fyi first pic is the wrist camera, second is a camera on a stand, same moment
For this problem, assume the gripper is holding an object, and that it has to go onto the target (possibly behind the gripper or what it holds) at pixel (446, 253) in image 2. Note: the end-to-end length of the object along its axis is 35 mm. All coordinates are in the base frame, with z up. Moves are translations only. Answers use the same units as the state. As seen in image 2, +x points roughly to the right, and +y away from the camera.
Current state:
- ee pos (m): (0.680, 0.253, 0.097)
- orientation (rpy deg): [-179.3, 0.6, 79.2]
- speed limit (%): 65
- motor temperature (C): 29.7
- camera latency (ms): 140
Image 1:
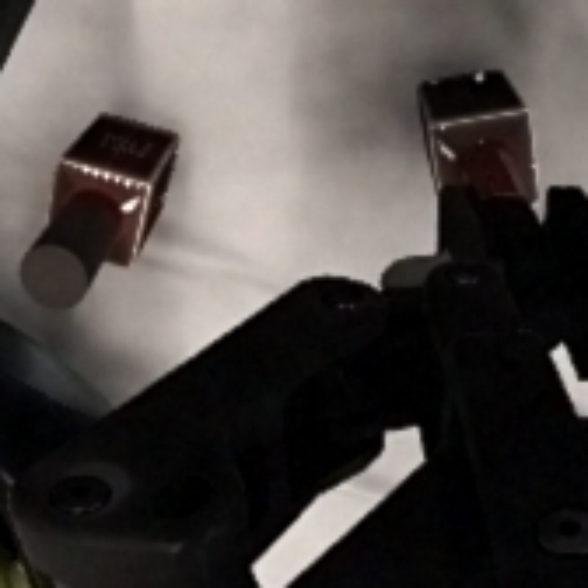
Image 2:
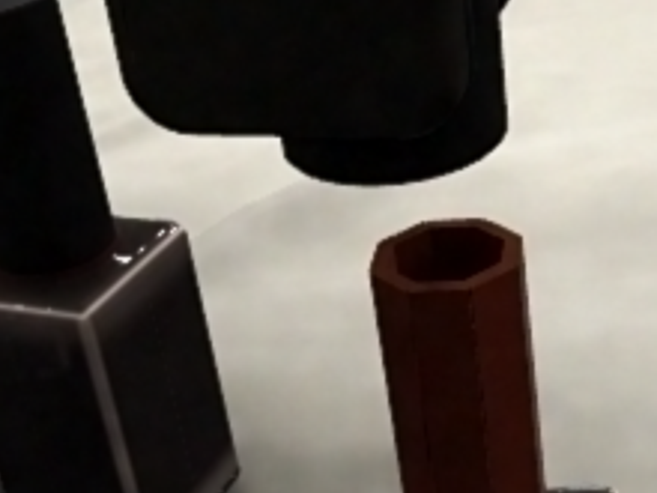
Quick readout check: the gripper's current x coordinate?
0.680 m

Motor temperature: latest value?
29.7 C

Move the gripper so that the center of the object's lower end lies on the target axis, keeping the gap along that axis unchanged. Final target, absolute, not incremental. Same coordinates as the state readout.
(0.682, 0.256, 0.097)
